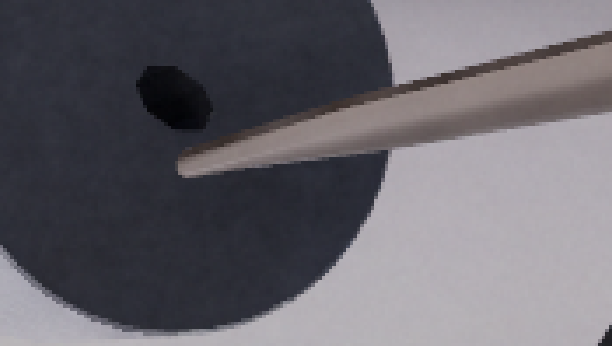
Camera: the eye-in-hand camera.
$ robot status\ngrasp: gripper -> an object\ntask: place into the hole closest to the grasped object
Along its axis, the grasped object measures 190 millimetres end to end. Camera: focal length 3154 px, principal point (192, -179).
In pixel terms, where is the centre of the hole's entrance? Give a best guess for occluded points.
(175, 98)
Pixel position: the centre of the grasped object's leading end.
(189, 162)
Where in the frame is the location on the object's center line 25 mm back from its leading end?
(315, 135)
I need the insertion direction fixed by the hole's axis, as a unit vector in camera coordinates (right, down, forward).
[-0.27, 0.17, 0.95]
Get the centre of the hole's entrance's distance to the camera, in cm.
29.8 cm
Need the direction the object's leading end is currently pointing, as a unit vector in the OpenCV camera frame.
[-0.41, 0.18, 0.89]
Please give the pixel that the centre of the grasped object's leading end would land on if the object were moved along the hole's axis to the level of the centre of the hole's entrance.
(148, 172)
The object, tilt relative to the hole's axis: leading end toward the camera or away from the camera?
Toward
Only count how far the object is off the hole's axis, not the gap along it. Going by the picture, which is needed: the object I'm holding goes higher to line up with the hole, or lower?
higher
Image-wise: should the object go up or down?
Up
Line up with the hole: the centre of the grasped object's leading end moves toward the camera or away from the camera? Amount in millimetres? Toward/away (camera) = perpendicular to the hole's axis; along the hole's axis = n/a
Away, 5 mm
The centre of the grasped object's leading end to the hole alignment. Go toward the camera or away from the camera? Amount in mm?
Away, 5 mm
